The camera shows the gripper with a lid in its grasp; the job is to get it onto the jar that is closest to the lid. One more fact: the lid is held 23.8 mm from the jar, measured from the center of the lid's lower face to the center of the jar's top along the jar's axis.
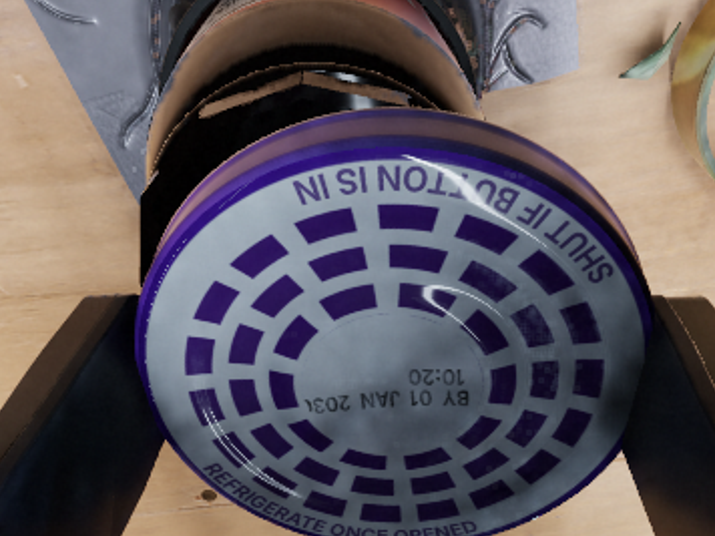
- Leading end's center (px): (392, 355)
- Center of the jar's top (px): (321, 272)
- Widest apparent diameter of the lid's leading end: 499 px
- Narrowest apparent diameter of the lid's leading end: 405 px
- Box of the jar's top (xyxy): [137, 84, 501, 404]
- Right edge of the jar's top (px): (500, 263)
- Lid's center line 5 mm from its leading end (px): (391, 378)
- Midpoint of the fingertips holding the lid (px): (392, 324)
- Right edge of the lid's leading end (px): (640, 356)
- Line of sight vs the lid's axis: 37°
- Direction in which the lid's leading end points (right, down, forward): [0.04, -0.60, 0.80]
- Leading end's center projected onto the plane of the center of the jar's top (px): (381, 268)
